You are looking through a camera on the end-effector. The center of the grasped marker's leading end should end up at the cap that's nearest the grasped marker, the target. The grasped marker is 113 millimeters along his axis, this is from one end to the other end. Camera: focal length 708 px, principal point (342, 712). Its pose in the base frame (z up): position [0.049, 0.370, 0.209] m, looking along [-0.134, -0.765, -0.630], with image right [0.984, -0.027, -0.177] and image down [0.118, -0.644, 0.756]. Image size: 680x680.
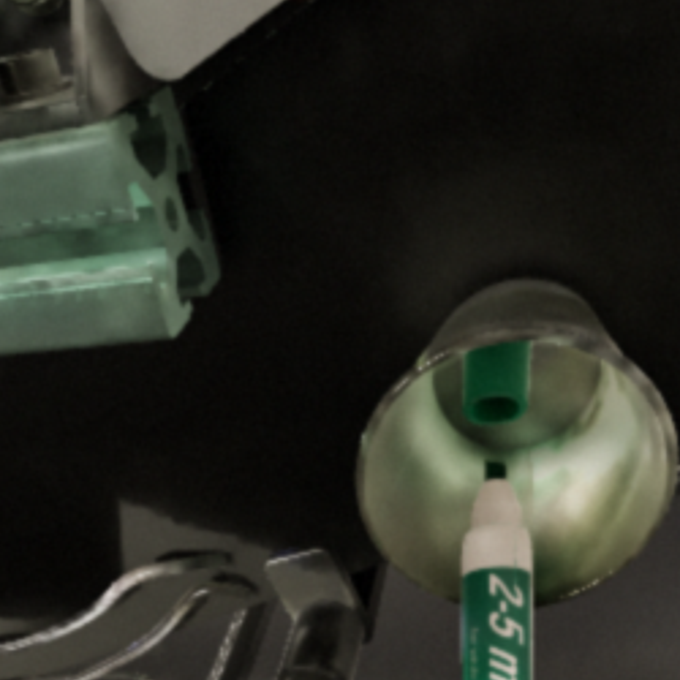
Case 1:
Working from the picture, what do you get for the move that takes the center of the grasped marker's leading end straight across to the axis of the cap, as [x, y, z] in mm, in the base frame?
[0.2, -0.1, -0.1]

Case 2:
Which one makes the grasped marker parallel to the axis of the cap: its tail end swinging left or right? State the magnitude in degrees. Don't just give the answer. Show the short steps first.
Leading end at (493, 461)
50 mm back along its center line: (494, 654)
If it were straight, that would be at (490, 655)
The difference has a component of 3.7 px right
At about 4.18 px/mm, that's 3.7 / 4.18 = 0.9 mm
Its tail end leans asin(0.9 / 50) = 1° that way, so its leading end points left
So: Left, 1°

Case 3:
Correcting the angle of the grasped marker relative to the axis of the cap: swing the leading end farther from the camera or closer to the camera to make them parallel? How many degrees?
Closer, 2°

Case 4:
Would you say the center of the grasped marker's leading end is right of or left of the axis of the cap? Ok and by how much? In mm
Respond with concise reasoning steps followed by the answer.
Leading end at (493, 461), cap at (494, 409)
Gap along the axis ≈ 13.8 mm
Pushed straight in, it lands at (494, 409)
Its miss has a component of 0.8 px left
Scale that way ≈ 4.02 px/mm
Offset = 0.8 / 4.02 = 0.2 mm
So: Left, 0.2 mm

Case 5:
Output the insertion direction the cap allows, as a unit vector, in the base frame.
[-0.10, 0.56, -0.82]

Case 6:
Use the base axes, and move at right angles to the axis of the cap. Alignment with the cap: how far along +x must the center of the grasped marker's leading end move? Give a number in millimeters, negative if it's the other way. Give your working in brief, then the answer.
Move right ≈ 0.2 mm, along [0.99, 0.12, -0.03]
Move farther from the camera ≈ 0.2 mm, along [0.08, -0.82, -0.56]
x: 0.2 × 0.99 + 0.2 × 0.08 = 0.2 mm
So: 0.2

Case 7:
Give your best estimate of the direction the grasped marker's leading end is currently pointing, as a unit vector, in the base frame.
[-0.11, 0.53, -0.84]
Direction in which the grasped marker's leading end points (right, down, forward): [0.02, -0.99, 0.14]
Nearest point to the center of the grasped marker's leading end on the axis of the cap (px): (494, 461)
